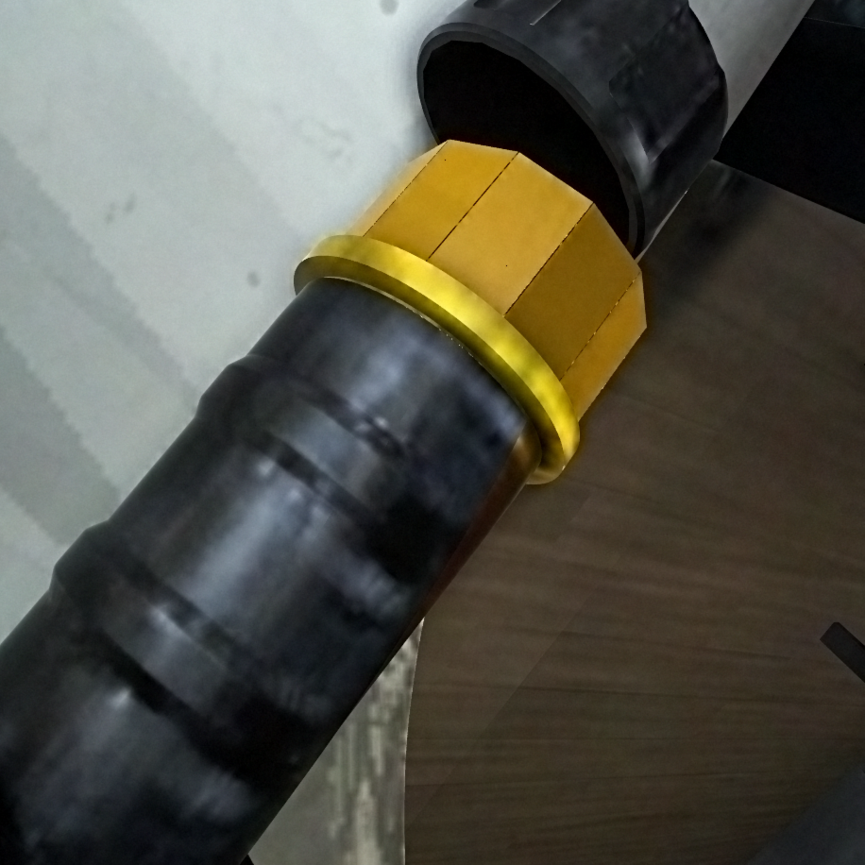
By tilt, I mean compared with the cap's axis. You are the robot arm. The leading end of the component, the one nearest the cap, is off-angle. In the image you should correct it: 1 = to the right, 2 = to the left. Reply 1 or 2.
1

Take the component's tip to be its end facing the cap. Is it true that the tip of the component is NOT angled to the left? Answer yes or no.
no

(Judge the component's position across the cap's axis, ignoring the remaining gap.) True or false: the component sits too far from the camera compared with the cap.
False

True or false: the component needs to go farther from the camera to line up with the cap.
True

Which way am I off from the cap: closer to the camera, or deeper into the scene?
Closer to the camera.

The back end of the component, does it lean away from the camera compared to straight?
No

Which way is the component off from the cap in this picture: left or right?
right
